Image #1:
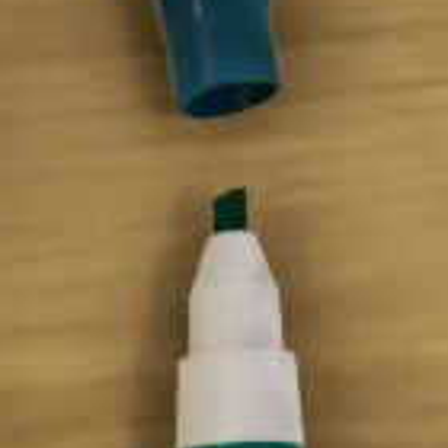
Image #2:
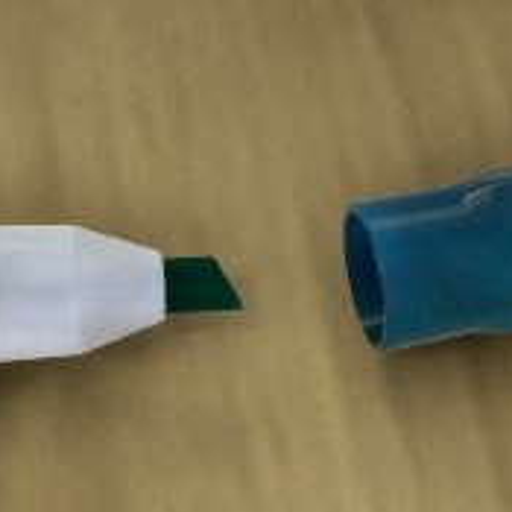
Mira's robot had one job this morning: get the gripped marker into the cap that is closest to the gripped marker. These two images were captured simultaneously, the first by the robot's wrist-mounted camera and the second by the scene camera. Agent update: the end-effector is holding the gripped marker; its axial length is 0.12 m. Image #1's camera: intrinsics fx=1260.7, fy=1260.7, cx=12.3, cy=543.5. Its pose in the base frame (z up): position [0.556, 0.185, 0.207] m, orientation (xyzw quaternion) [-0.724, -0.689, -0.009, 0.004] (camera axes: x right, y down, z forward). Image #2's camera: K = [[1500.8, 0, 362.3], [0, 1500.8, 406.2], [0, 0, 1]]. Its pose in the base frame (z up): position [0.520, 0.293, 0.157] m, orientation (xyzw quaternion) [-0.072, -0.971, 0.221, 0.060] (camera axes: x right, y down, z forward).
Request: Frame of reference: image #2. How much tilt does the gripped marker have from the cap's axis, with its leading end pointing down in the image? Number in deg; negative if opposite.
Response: 9
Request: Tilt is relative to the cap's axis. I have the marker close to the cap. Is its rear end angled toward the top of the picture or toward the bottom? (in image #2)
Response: Top
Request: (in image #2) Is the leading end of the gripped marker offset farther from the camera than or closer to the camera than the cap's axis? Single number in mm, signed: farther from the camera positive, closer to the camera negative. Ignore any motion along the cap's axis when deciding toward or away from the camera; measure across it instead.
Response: 1
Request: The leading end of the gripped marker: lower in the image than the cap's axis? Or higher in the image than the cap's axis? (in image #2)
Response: higher
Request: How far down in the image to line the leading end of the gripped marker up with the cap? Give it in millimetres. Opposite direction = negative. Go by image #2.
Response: 1
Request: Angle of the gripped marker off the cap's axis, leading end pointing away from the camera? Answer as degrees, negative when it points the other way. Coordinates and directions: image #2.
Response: -1
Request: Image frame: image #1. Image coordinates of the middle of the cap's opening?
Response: x=229, y=99
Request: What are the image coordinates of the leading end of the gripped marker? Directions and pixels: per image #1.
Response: x=232, y=185
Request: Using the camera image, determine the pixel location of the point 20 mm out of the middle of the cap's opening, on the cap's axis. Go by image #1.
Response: x=253, y=242
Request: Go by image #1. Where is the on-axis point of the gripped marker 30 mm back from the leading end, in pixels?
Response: x=240, y=400
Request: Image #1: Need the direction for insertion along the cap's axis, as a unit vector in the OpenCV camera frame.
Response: [-0.17, -0.99, 0.00]
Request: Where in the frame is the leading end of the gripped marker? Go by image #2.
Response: x=241, y=290
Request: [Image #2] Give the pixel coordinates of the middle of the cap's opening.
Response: x=364, y=278
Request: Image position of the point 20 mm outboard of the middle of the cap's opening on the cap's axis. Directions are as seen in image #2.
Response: x=160, y=319
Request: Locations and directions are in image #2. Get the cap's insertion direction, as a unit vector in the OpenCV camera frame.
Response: [0.95, -0.21, 0.21]
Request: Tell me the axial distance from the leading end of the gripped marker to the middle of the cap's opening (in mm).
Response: 12 mm
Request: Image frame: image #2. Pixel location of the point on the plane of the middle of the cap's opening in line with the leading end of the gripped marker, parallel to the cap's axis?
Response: x=359, y=267
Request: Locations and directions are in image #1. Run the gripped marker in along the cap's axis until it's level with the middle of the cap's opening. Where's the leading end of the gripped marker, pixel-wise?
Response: x=217, y=102
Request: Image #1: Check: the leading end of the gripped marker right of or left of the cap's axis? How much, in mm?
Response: left, 2 mm
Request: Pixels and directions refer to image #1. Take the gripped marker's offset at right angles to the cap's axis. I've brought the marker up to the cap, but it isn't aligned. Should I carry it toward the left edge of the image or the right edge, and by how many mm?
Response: The right edge, 2 mm
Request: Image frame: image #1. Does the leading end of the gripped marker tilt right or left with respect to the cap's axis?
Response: right
